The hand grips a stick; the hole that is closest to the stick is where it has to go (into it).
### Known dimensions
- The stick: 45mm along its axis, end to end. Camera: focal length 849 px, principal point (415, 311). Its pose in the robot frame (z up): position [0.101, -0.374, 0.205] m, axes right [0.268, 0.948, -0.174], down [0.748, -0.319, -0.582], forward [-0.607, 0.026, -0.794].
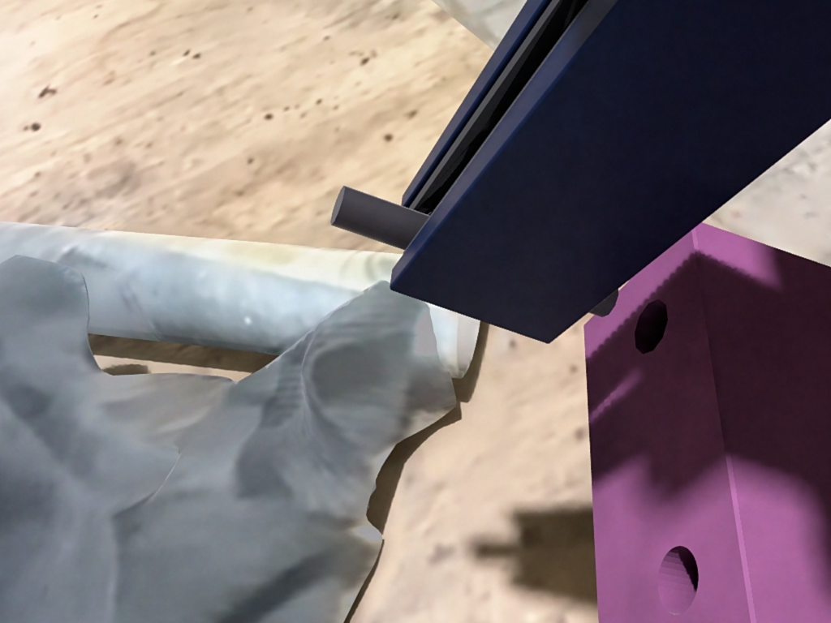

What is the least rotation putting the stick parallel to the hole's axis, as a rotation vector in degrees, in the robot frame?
[2, 0, 1]
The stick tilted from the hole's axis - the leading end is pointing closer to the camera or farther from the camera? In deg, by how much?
Farther, 1 degree
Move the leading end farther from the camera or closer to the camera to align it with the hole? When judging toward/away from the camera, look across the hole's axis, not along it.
Farther
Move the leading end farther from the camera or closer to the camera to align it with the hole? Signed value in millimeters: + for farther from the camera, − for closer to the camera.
3
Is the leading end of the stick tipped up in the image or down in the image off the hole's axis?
Down
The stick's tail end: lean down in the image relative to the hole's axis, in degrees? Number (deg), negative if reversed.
-2
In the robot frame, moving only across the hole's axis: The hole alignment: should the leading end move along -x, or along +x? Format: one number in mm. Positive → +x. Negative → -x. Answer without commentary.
-1
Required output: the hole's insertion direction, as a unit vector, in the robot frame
[0.29, 0.80, -0.52]
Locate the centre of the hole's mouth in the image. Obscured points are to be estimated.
(650, 326)
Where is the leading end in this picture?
(608, 299)
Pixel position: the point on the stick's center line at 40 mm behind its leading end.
(370, 216)
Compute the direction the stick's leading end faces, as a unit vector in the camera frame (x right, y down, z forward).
[0.92, 0.29, 0.27]
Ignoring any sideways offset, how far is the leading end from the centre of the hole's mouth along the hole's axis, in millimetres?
11 mm
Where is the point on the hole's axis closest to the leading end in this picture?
(594, 309)
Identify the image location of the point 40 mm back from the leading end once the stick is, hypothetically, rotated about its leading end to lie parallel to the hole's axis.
(366, 225)
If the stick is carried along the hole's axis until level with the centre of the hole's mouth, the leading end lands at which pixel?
(665, 316)
